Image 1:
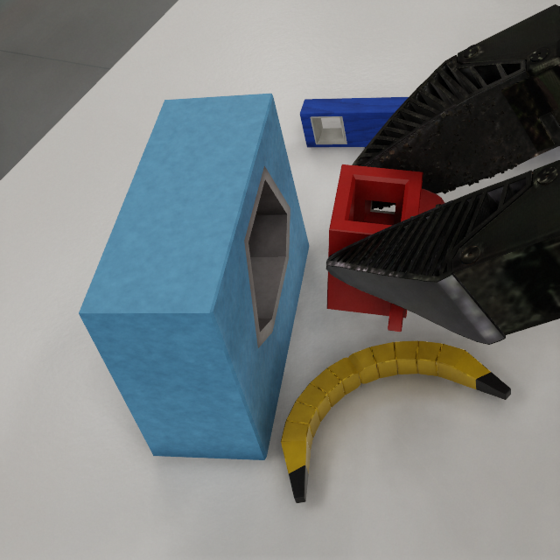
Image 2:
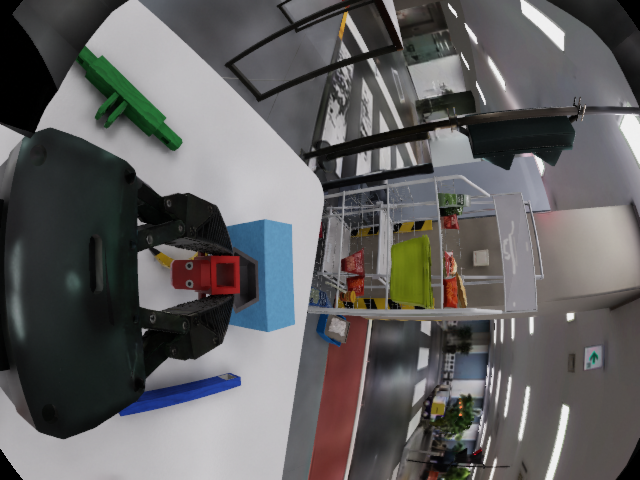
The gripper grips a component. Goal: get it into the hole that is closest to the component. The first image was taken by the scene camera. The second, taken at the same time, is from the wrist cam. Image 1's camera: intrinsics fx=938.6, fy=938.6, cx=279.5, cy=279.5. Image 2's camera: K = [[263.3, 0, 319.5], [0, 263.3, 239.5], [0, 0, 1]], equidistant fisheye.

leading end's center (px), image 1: [334, 237]
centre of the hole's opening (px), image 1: [268, 249]
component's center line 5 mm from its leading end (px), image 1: [350, 239]
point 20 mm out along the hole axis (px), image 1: [330, 248]
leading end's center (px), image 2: [229, 274]
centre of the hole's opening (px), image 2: [242, 280]
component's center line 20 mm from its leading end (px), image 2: [206, 274]
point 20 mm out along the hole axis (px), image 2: [224, 281]
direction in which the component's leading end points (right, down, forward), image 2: [0.66, 0.06, 0.75]
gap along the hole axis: 23.7 mm
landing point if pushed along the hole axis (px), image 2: [250, 274]
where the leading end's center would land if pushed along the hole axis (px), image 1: [258, 239]

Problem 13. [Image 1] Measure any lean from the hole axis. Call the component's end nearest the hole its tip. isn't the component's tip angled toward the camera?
yes

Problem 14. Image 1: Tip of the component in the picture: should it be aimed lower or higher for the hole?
lower

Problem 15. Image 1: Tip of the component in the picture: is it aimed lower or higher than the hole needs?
higher

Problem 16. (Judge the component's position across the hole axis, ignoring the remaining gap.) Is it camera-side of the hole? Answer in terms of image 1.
Yes.

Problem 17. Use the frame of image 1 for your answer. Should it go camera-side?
No.
